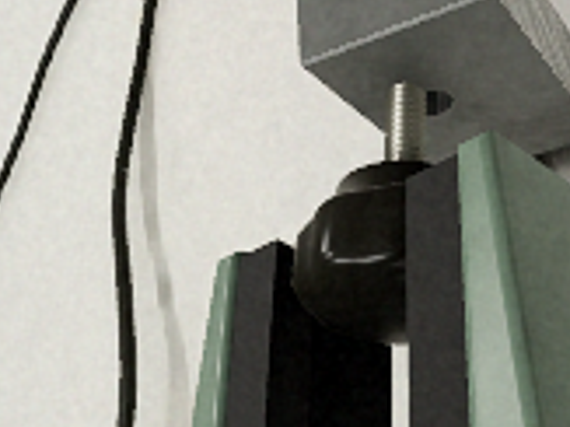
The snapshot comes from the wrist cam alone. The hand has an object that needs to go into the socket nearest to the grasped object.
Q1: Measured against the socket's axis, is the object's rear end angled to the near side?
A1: Yes

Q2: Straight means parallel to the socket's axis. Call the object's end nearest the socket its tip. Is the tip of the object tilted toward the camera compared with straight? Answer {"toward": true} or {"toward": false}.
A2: {"toward": false}

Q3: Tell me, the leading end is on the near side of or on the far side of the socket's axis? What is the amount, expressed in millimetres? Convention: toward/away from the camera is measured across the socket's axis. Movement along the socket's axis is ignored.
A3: Near side, 6.1 mm

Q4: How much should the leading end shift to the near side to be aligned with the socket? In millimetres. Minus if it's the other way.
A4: -6.1
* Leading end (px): [405, 95]
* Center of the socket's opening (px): [428, 104]
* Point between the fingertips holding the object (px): [398, 252]
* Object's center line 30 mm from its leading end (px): [402, 284]
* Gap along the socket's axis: 1.6 mm
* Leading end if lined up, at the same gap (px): [429, 113]
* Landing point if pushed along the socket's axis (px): [404, 85]
